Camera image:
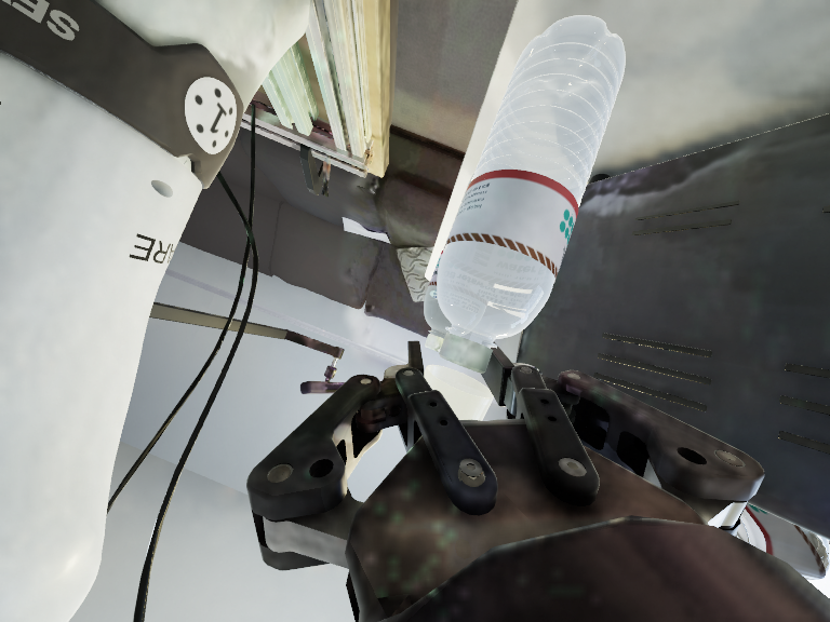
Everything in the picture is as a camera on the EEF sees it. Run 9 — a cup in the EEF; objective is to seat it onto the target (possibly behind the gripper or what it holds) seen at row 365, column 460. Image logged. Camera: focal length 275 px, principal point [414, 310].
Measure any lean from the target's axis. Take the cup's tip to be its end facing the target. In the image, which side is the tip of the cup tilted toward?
Right
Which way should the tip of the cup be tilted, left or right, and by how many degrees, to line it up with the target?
Left, 2 degrees
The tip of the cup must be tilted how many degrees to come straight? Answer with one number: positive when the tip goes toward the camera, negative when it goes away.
-9°
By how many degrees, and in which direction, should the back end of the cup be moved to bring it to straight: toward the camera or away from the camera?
9°, toward the camera
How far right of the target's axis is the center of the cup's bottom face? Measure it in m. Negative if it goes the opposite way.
0.0020
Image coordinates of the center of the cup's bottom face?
[459, 379]
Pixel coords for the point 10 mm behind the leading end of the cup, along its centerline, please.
[452, 396]
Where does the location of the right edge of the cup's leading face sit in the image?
[494, 395]
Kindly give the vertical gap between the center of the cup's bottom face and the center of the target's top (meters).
0.0077 m
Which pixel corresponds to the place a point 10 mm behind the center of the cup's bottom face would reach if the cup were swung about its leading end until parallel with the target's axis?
[453, 397]
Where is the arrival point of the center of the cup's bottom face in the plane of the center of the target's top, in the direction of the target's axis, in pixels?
[464, 366]
